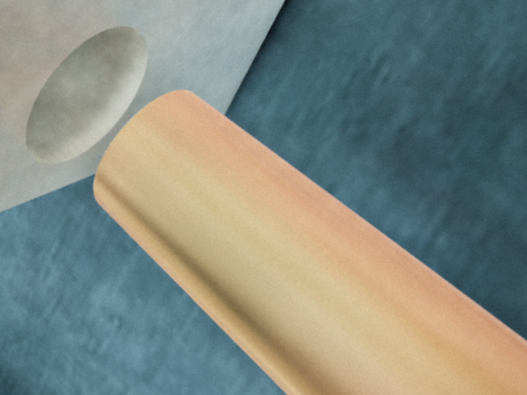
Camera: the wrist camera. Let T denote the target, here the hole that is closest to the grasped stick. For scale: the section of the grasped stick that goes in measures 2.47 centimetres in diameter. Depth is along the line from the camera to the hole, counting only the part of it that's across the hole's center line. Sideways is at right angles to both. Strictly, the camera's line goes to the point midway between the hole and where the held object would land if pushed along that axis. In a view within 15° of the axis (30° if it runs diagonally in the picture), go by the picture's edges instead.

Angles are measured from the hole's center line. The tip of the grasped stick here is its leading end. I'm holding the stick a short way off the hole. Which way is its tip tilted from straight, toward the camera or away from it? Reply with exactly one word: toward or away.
away

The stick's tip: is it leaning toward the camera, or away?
away

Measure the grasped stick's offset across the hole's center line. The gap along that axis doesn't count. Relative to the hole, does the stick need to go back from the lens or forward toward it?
Forward toward the lens, 12.6 mm.
